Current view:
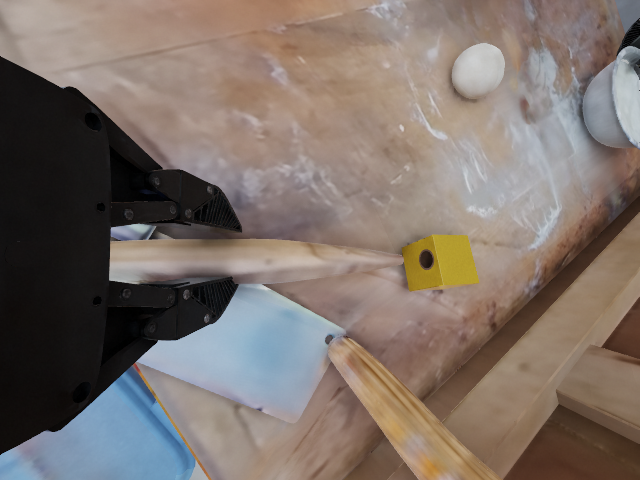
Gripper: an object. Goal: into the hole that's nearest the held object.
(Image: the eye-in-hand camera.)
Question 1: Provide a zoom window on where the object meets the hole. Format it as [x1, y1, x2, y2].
[330, 190, 460, 320]
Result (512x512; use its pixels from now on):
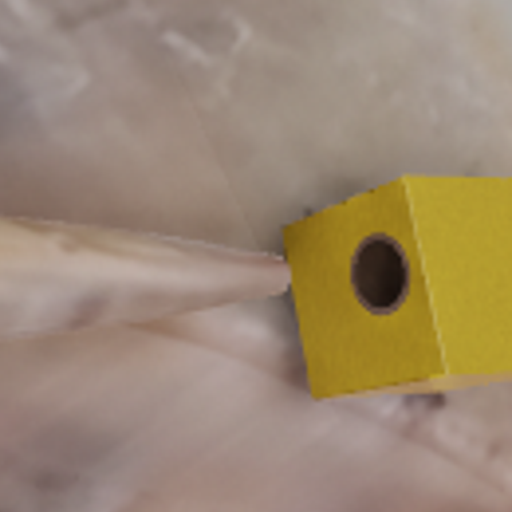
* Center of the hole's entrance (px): [379, 274]
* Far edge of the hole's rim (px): [355, 274]
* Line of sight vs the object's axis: 51°
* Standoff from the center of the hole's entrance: 26 mm
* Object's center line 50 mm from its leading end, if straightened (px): [92, 278]
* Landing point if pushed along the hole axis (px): [374, 273]

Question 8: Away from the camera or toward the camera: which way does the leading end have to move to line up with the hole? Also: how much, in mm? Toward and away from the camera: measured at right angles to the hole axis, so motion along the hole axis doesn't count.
Toward, 2 mm

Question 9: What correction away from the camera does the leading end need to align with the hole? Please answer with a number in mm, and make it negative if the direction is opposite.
-2
